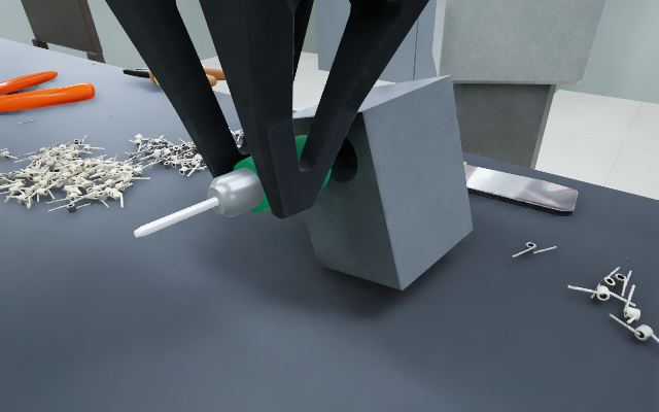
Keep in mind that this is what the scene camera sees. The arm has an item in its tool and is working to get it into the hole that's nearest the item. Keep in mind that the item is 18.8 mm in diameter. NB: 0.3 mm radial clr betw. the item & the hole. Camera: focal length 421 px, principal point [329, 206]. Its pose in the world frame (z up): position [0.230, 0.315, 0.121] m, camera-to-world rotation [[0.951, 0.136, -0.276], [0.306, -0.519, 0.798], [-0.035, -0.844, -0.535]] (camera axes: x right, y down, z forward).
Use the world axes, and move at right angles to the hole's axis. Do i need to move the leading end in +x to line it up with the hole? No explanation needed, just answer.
yes

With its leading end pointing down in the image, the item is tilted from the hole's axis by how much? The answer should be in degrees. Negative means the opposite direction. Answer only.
2

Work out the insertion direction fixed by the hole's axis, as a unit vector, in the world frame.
[0.45, 0.89, 0.00]

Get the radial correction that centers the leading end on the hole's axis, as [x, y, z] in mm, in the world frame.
[2.3, -1.2, -0.7]

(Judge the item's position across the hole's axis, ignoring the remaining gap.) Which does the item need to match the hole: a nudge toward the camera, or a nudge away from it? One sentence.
It needs a nudge toward the camera.

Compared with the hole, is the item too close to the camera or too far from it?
Too far

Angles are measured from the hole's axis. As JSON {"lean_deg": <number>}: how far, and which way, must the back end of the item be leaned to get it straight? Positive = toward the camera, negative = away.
{"lean_deg": -7}

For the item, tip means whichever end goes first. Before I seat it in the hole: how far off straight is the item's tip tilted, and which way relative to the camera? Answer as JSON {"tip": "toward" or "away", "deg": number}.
{"tip": "away", "deg": 7}

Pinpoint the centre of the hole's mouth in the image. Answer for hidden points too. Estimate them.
[336, 156]

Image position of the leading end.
[311, 161]

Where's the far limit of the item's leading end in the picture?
[295, 169]

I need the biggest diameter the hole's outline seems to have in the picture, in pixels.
57

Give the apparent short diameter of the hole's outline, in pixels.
36

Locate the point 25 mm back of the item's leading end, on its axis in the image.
[255, 185]

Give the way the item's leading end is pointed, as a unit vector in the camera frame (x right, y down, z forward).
[0.64, -0.35, 0.68]

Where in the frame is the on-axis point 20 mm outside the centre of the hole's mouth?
[293, 177]

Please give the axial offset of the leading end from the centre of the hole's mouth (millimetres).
9.4

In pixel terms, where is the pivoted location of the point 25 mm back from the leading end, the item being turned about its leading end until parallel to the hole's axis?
[251, 189]

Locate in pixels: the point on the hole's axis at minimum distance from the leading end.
[317, 166]

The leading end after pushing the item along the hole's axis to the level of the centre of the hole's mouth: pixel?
[331, 152]

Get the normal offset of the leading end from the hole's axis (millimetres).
2.7
